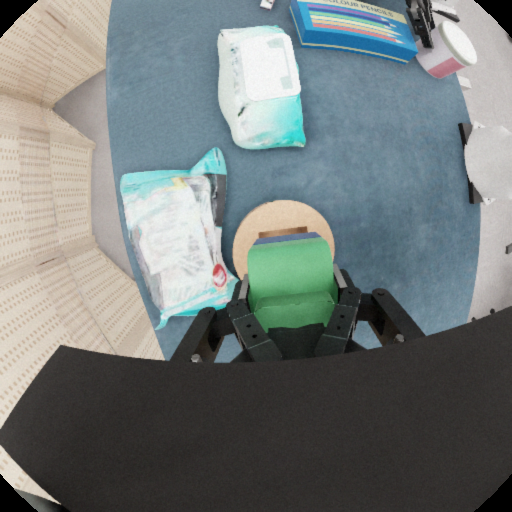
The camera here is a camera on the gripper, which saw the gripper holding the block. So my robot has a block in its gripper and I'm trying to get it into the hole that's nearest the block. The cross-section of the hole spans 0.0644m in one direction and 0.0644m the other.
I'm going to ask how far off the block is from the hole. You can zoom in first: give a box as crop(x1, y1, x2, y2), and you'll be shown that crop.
crop(200, 200, 360, 360)
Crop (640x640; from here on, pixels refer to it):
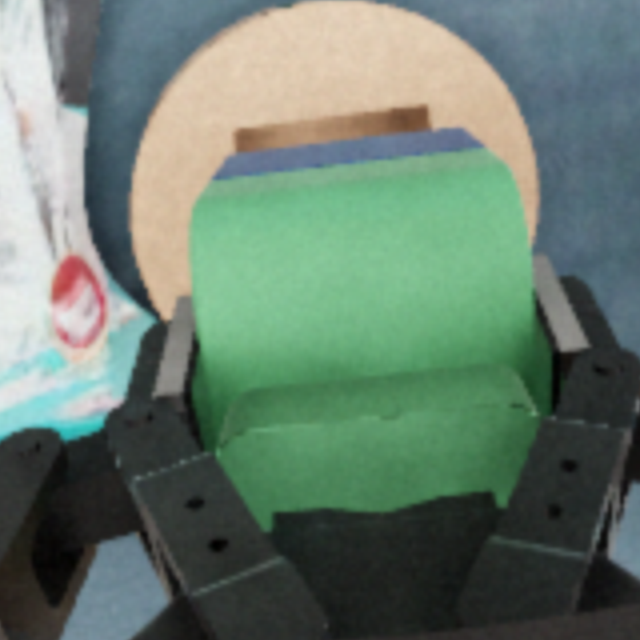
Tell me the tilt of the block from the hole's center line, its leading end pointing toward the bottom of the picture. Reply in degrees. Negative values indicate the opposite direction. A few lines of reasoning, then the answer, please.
Leading end at (359, 255)
50 mm back along its center line: (366, 317)
If it were straight, that would be at (404, 322)
The difference has a component of 5.3 px toward the top of the picture
At about 4.54 px/mm, that's 5.3 / 4.54 = 1.2 mm
Its back end leans asin(1.2 / 50) = 1° that way, so its leading end points toward the bottom of the picture
Answer: +1
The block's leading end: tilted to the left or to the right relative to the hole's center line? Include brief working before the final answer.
Leading end at (359, 255)
50 mm back along its center line: (366, 317)
If it were straight, that would be at (404, 322)
The difference has a component of 38.4 px to the left
At about 4.69 px/mm, that's 38.4 / 4.69 = 8.2 mm
Its back end leans asin(8.2 / 50) = 9° that way, so its leading end points to the right
Answer: Right
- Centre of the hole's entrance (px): (342, 213)
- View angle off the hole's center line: 17°
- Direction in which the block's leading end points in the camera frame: [0.11, -0.22, 0.97]
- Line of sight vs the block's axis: 15°
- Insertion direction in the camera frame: [-0.05, -0.25, 0.97]
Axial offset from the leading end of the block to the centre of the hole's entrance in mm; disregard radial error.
Unclear at this size: about 59 to 90 mm. A closer look would settle it.
